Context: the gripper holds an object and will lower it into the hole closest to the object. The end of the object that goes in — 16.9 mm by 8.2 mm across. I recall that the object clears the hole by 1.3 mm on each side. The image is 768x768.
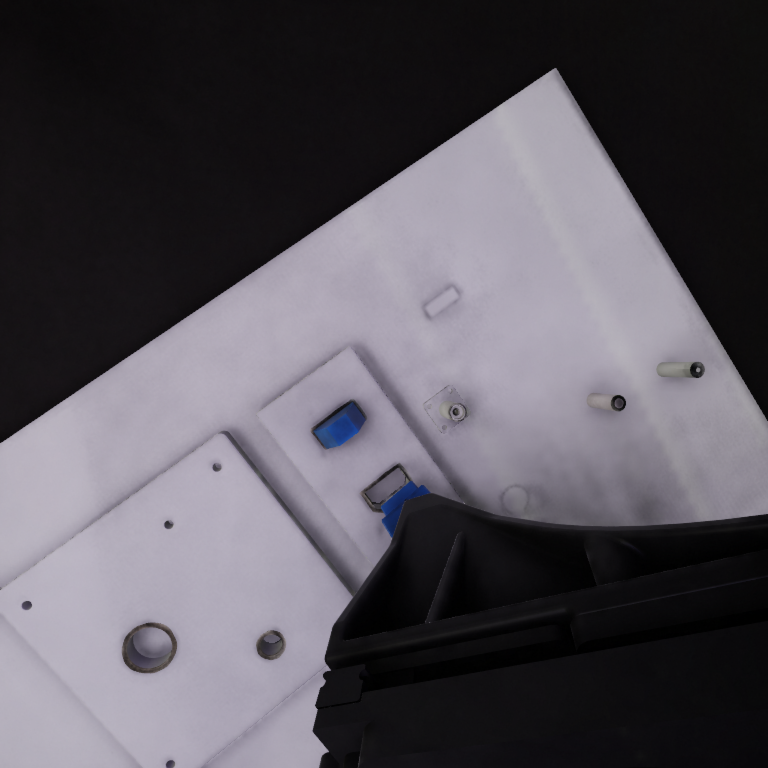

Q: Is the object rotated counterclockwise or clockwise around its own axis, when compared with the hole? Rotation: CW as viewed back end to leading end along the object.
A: Counterclockwise
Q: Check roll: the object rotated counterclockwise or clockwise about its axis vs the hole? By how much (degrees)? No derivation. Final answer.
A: 4 deg counterclockwise
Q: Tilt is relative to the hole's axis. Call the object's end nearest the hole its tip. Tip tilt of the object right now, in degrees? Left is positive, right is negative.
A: +8°
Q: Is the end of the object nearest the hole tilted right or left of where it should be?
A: left
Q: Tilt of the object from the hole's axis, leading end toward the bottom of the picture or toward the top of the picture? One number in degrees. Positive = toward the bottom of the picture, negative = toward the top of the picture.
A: -11
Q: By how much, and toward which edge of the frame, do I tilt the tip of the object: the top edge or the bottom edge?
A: 11° toward the bottom edge
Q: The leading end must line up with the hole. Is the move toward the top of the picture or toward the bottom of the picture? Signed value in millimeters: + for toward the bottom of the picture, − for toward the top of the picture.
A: 0.4
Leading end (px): [401, 499]
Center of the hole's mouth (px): [389, 490]
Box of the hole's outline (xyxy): [365, 468, 410, 509]
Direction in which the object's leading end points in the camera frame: [-0.30, -0.22, 0.93]
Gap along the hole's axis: 17.7 mm
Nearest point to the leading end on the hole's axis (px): [396, 501]
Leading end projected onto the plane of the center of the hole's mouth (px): [393, 488]
